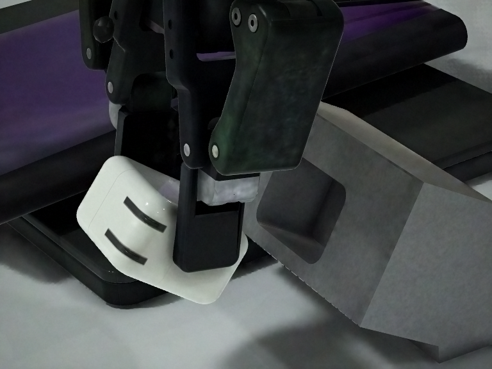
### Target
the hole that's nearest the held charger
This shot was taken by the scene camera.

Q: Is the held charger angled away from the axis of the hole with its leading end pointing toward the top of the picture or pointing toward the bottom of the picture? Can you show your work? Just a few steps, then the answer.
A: Leading end at (211, 250)
30 mm back along its center line: (144, 222)
If it were straight, that would be at (140, 231)
The difference has a component of 10.1 px toward the top of the picture
At about 2.96 px/mm, that's 10.1 / 2.96 = 3.4 mm
Its back end leans asin(3.4 / 30) = 7° that way, so its leading end points toward the bottom of the picture
Answer: Down

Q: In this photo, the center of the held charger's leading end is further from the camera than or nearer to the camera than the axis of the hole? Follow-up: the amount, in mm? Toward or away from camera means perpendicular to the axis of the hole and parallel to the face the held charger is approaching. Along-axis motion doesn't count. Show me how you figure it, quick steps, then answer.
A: Leading end at (211, 250), hole at (299, 205)
Gap along the axis ≈ 35.5 mm
Pushed straight in, it lands at (291, 271)
Its miss has a component of 9.3 px nearer to the camera
Scale that way ≈ 1.64 px/mm
Offset = 9.3 / 1.64 = 5.7 mm
Answer: Nearer, 5.7 mm

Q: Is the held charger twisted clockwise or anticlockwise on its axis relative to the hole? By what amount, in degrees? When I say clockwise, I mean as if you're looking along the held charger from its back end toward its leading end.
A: Clockwise, 4°

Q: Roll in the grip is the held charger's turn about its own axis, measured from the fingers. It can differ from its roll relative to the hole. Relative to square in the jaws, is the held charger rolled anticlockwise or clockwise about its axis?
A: Clockwise

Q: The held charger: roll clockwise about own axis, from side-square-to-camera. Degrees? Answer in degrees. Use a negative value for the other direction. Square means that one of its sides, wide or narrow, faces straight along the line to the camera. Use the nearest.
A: 14

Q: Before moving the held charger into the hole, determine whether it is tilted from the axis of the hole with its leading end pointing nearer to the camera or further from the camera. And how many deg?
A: Further, 2°

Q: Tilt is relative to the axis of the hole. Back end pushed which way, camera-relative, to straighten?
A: Away from the camera.
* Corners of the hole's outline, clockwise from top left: (284, 144), (350, 190), (315, 269), (252, 219)
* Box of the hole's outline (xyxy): [252, 144, 350, 269]
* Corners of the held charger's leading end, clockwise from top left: (206, 196), (254, 244), (217, 306), (171, 255)
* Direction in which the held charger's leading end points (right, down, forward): [0.74, 0.34, 0.58]
